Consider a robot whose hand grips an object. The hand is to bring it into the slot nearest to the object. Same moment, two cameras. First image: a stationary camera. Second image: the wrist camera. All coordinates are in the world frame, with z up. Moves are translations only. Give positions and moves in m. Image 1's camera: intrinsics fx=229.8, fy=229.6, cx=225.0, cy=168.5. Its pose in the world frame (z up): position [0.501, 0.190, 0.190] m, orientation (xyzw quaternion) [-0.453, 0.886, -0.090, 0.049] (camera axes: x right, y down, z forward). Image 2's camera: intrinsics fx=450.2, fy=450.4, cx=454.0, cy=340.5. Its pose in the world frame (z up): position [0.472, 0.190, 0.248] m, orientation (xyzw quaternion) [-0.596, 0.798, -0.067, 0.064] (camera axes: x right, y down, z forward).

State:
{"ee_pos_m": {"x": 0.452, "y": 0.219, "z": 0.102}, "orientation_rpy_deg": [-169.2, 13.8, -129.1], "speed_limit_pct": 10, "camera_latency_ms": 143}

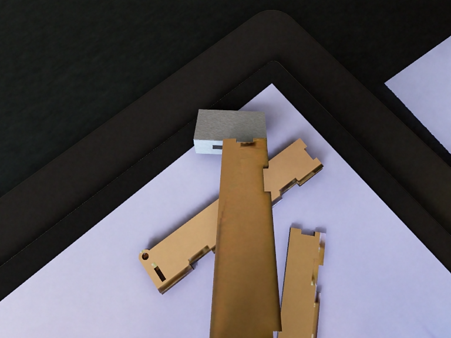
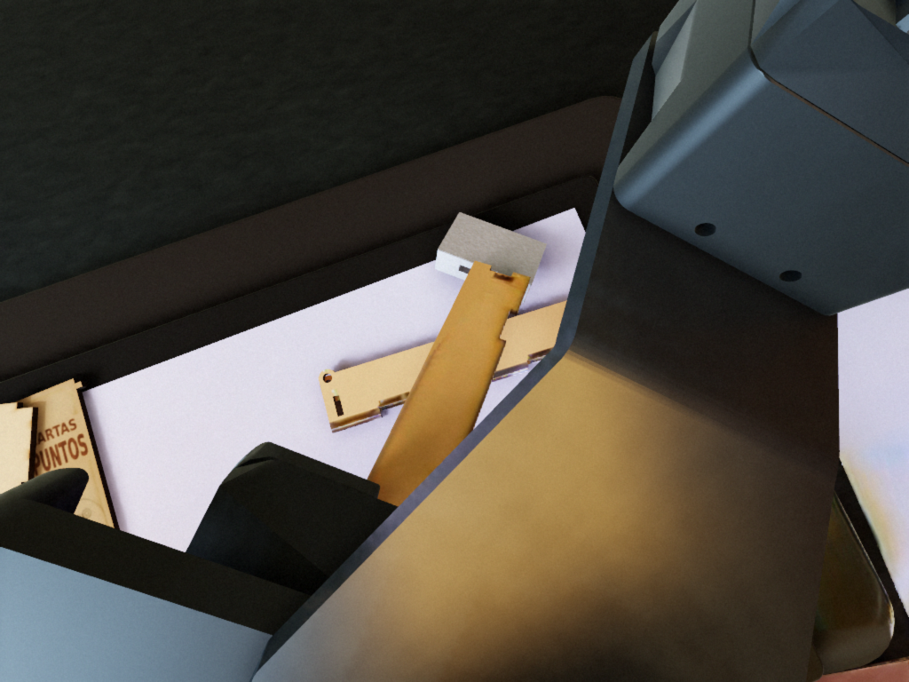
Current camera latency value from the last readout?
143 ms
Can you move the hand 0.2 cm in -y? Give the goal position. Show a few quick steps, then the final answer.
Now at {"x": 0.452, "y": 0.219, "z": 0.102}
Move by {"x": 0.000, "y": -0.002, "z": 0.000}
x: 0.452 + 0.000 = 0.452
y: 0.219 - 0.002 = 0.217
z: 0.102 + 0.000 = 0.102
So: {"x": 0.452, "y": 0.217, "z": 0.102}
